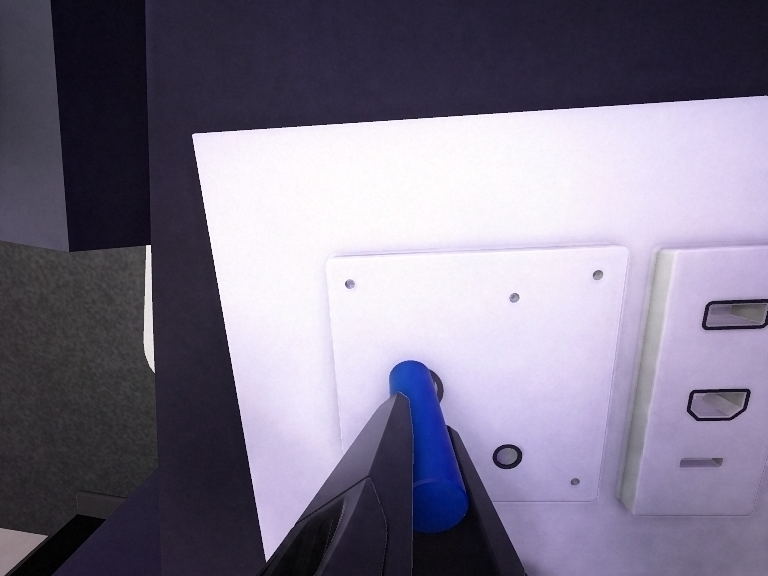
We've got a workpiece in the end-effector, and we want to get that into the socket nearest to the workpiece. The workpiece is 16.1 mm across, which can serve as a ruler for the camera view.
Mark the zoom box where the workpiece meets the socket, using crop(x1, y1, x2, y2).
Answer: crop(290, 290, 550, 550)
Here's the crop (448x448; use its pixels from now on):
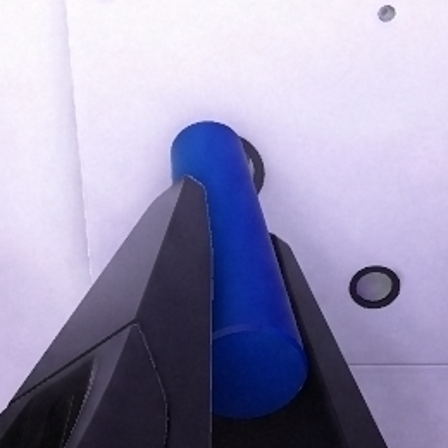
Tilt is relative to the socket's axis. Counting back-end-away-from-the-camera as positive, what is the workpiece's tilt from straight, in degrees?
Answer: 5 degrees
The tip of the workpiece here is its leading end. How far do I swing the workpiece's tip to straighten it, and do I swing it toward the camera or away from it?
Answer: 5°, away from the camera
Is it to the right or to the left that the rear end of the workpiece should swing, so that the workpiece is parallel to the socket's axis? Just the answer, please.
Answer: left
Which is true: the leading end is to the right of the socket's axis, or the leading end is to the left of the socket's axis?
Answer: left
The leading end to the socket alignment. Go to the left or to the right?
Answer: right
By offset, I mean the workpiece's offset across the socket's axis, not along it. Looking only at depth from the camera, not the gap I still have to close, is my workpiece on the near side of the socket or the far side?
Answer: It's on the near side.
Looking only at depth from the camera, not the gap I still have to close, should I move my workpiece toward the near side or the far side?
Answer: Toward the far side.
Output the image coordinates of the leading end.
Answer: [206, 151]
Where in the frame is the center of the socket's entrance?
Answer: [217, 174]
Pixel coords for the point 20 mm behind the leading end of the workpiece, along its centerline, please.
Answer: [217, 215]
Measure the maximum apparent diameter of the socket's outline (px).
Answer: 73
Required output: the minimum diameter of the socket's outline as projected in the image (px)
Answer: 65
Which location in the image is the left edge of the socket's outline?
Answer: [181, 177]
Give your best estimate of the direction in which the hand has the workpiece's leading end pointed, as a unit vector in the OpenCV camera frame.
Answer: [-0.02, -0.29, 0.96]
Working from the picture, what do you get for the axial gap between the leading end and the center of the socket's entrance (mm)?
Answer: 5.2
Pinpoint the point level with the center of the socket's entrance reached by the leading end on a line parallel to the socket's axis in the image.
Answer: [205, 140]
